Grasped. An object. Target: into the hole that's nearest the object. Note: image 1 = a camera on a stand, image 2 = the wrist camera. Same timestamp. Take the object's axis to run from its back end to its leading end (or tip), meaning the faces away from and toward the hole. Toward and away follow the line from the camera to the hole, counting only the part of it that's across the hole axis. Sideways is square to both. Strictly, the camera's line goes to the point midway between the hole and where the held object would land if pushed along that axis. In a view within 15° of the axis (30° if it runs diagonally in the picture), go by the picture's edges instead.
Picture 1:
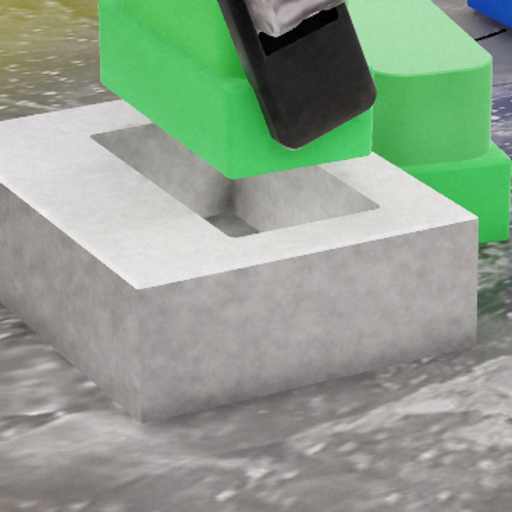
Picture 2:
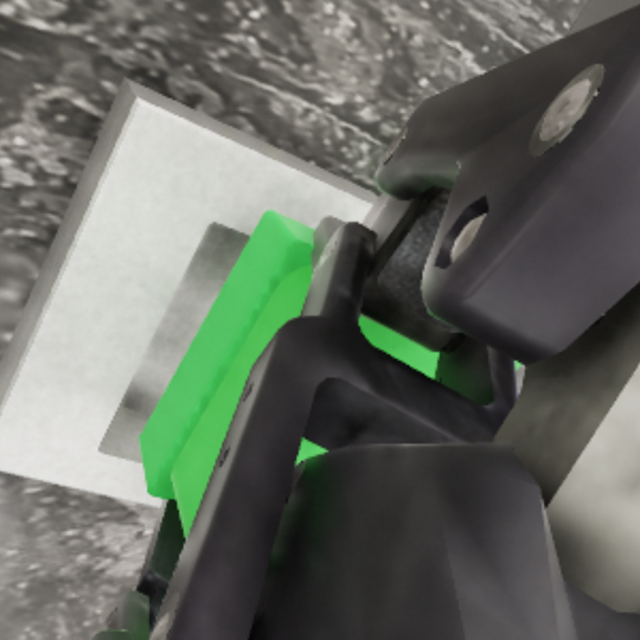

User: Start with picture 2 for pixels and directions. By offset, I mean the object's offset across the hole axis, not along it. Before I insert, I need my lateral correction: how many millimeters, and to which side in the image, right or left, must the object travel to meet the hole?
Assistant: 10.5 mm, left

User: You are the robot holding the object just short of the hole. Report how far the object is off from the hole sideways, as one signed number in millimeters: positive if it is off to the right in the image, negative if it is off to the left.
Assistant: +10.5 mm

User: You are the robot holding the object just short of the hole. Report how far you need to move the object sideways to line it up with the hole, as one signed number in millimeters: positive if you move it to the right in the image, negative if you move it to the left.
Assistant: -10.5 mm

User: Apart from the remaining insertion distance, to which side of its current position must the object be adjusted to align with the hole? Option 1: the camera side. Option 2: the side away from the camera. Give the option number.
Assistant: 2

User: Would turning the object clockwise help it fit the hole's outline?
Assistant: No.

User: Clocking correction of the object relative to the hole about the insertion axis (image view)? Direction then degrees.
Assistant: CCW 1.6 deg

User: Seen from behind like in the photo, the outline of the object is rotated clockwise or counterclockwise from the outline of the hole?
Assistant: clockwise
